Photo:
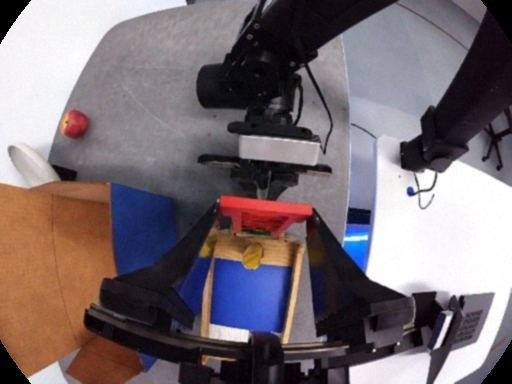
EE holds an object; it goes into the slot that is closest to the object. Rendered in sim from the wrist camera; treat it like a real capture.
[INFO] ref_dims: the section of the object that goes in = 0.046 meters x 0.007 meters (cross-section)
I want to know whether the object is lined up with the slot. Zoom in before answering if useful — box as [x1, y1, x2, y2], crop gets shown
[180, 180, 310, 310]
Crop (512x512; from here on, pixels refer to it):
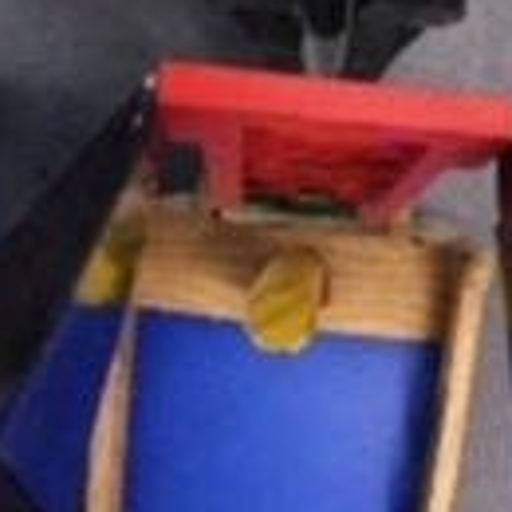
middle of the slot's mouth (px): [301, 212]
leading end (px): [299, 208]
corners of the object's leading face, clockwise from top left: [221, 191], [377, 207], [376, 223], [219, 208]
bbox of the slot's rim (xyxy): [214, 186, 389, 238]
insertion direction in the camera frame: [0.05, 0.13, 0.99]
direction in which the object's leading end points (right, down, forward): [-0.07, 0.36, 0.93]
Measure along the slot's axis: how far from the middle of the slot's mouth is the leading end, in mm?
Hard to tell when looking along the axis: about 0 to 16 mm. A side view would help.
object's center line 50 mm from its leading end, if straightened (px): [288, 223]
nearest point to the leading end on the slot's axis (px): [300, 214]
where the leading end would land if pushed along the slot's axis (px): [300, 206]
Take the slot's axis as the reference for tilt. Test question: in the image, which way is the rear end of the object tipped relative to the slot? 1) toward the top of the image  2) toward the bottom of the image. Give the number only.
1
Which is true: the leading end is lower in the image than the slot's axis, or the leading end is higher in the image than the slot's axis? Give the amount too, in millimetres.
higher, 1.8 mm
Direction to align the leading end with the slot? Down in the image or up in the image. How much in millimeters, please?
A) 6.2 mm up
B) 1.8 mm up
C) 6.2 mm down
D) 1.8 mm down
D
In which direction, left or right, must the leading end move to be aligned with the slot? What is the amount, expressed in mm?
right, 0.4 mm
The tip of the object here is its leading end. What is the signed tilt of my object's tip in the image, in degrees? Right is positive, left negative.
-7°
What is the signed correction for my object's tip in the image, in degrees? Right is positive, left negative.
7°
